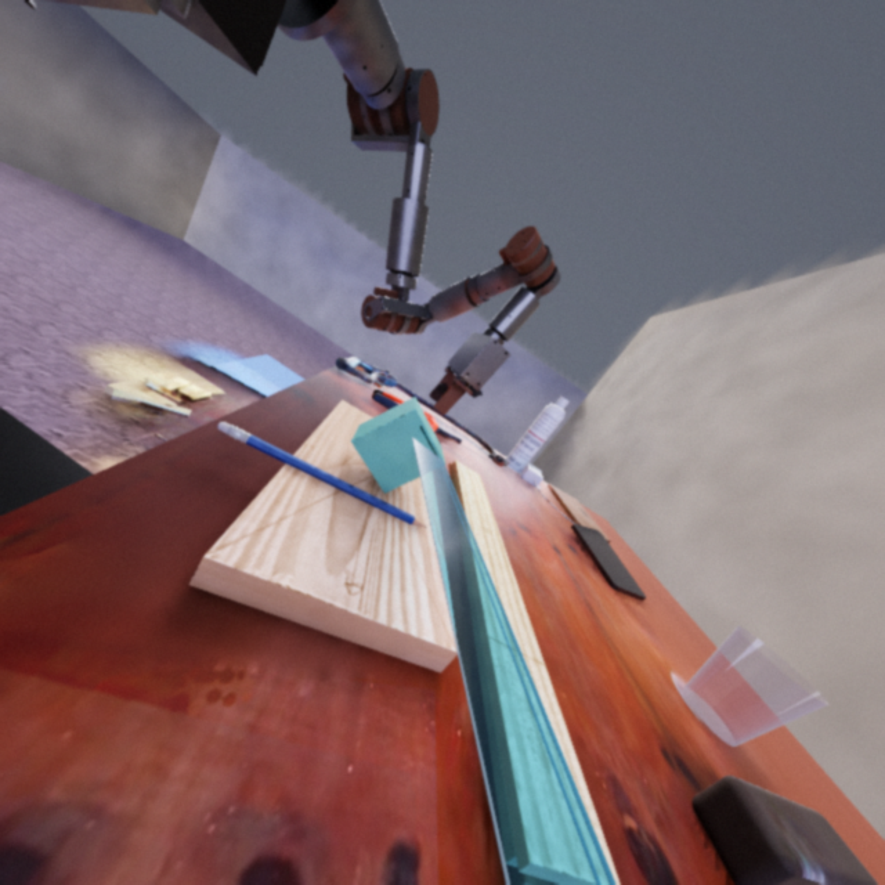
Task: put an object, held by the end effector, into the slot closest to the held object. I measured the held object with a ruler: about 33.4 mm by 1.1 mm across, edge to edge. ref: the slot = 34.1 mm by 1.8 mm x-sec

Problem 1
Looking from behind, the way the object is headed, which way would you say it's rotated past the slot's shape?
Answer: Counterclockwise.
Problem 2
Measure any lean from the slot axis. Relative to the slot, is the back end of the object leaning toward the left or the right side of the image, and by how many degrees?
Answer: Toward the right side, 4 degrees
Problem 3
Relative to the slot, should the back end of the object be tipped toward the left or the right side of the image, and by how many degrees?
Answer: Toward the left side, 4 degrees
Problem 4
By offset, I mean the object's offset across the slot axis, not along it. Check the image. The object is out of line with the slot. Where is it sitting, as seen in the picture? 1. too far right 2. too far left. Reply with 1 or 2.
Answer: 2
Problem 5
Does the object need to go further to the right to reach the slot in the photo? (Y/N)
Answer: Y
